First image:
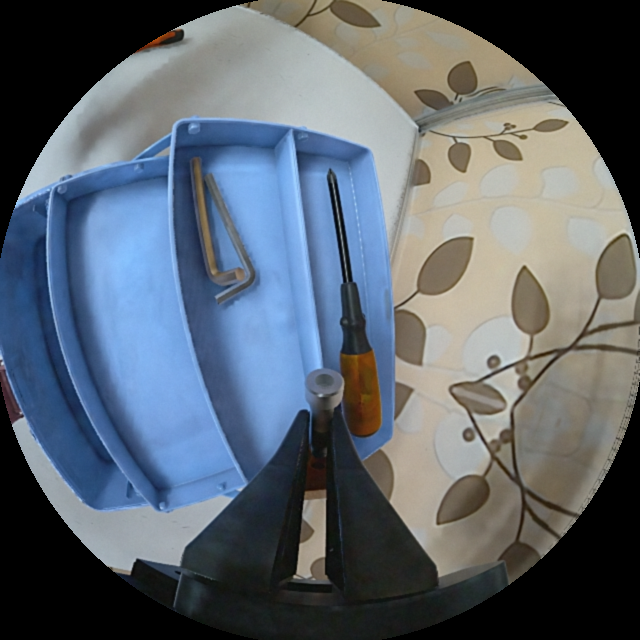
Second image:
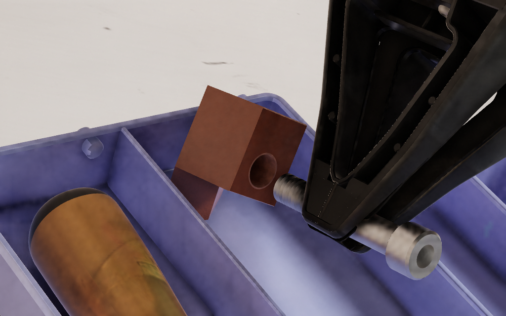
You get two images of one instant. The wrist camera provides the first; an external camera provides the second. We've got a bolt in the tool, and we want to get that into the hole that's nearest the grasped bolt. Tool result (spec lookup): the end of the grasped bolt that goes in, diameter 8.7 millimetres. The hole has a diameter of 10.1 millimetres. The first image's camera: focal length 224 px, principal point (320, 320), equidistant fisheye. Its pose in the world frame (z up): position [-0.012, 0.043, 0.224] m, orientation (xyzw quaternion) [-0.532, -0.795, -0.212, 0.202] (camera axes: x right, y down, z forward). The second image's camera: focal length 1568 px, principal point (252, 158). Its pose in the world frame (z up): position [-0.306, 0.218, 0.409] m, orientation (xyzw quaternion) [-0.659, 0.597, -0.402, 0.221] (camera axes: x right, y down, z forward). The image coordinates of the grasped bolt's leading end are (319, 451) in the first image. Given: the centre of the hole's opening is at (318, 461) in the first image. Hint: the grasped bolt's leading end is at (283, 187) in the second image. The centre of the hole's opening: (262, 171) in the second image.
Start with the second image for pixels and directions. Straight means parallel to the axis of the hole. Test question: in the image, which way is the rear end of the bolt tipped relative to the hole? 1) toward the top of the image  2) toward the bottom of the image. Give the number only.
2
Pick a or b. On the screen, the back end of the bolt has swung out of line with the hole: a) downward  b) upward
a
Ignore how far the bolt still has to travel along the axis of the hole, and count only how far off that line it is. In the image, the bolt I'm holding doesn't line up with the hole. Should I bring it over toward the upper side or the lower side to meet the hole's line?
upper
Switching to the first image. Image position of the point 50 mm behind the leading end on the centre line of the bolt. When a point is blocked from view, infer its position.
(323, 391)
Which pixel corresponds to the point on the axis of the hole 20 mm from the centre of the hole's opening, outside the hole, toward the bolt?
(319, 447)
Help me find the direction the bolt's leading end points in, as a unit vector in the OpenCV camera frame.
[-0.03, 0.86, 0.51]
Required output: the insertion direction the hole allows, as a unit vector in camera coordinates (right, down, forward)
[-0.04, 0.84, 0.53]
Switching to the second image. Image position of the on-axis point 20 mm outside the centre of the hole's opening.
(310, 191)
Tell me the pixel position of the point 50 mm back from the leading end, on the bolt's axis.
(409, 248)
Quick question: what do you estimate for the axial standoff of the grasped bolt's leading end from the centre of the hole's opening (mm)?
10 mm
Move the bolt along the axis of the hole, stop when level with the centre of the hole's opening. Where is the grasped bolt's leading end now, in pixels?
(259, 176)
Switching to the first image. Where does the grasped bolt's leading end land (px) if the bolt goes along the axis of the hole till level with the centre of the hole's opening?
(318, 458)
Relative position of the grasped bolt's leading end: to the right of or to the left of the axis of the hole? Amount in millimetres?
0 mm
